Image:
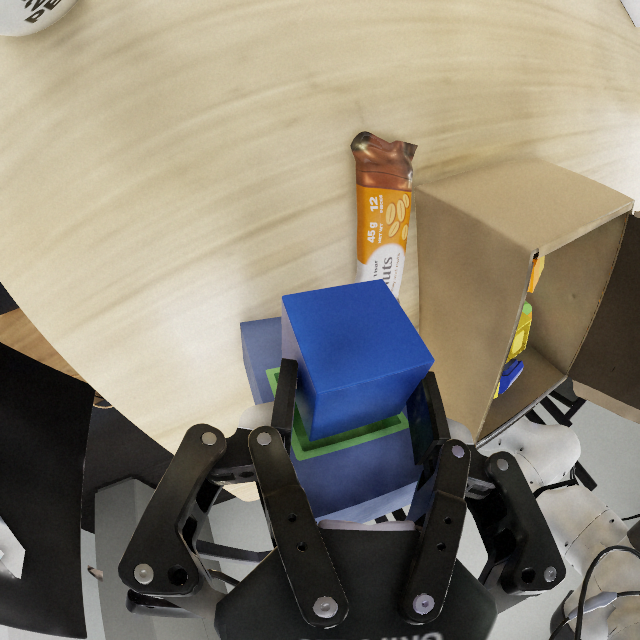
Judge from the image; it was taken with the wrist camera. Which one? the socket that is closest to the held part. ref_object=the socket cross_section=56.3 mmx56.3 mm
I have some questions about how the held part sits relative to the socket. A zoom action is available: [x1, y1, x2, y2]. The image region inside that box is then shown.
[170, 250, 440, 520]
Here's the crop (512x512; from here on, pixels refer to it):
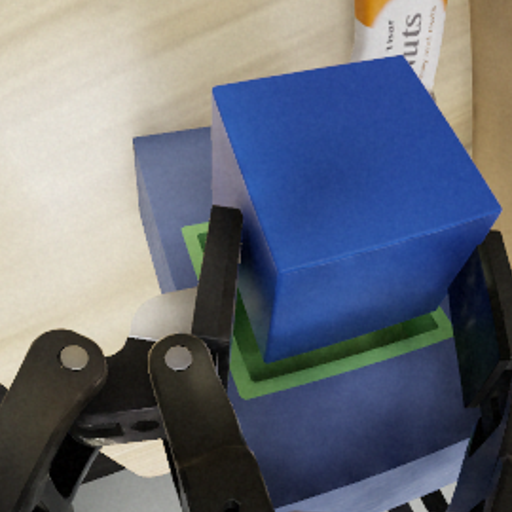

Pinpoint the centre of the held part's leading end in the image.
[321, 259]

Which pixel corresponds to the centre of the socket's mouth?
[312, 281]

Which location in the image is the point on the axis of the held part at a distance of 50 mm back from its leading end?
[352, 147]

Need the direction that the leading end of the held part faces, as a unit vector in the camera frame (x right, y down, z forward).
[-0.09, 0.66, 0.75]

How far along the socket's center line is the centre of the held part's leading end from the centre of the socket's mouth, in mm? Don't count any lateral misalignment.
9.9 mm

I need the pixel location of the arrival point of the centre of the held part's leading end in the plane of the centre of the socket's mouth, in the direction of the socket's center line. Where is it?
[317, 282]

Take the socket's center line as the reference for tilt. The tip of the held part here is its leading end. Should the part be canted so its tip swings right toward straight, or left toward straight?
Right

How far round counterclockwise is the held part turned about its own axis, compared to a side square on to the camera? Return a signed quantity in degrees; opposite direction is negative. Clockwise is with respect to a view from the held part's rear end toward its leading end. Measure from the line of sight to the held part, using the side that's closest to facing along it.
34

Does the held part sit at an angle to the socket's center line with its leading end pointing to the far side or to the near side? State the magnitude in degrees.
Far side, 13 deg

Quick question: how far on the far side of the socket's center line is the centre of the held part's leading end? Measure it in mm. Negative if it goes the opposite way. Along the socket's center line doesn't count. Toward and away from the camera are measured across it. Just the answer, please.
-0.1

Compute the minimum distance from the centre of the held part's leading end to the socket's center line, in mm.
1.5 mm

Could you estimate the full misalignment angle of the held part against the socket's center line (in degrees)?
13 deg
